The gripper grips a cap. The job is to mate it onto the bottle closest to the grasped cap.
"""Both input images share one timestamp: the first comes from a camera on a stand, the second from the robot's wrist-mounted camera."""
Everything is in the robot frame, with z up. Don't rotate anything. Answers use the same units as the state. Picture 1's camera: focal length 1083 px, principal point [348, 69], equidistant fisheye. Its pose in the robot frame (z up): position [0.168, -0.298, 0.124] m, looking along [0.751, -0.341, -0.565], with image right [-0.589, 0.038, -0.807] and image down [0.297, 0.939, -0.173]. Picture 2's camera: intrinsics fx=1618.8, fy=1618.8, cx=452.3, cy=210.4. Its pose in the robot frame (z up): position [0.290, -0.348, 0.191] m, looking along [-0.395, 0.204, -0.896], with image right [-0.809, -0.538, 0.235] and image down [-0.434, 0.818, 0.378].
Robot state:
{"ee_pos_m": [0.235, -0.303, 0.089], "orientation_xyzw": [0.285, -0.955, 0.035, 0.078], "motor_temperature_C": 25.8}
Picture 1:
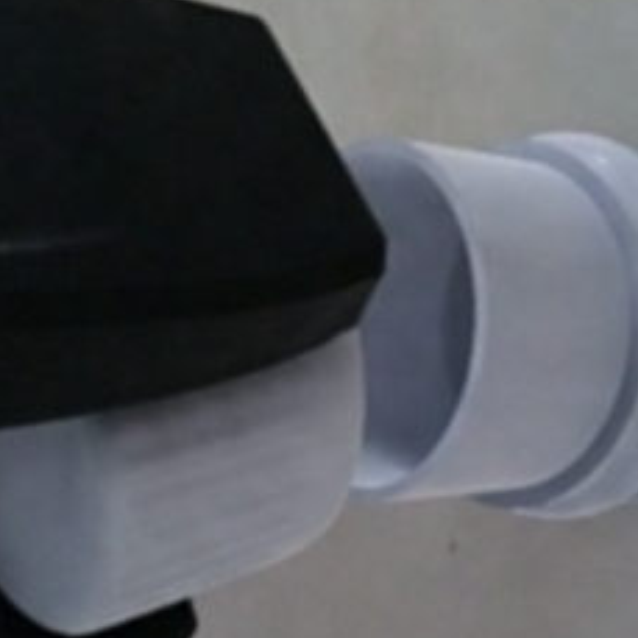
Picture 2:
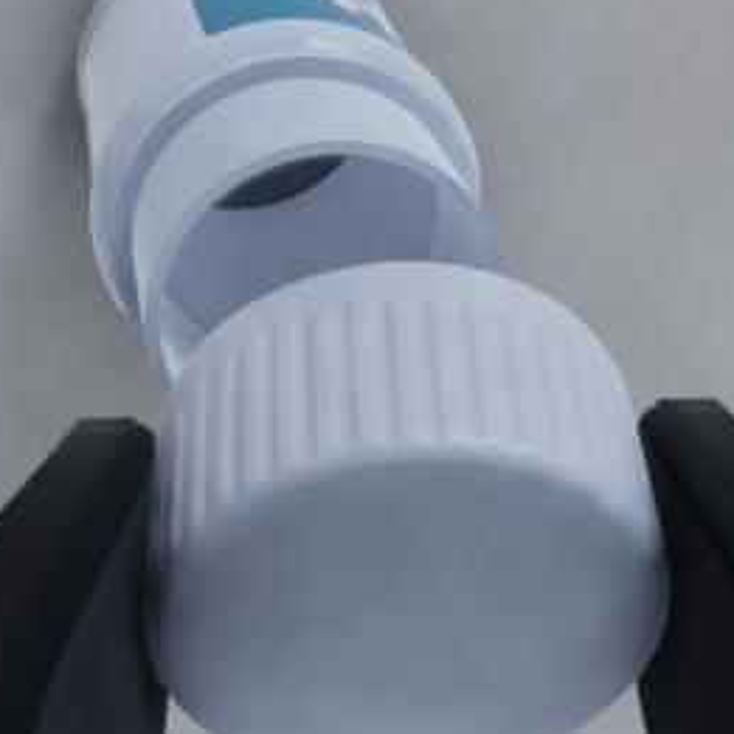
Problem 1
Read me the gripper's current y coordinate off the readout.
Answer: -0.303 m
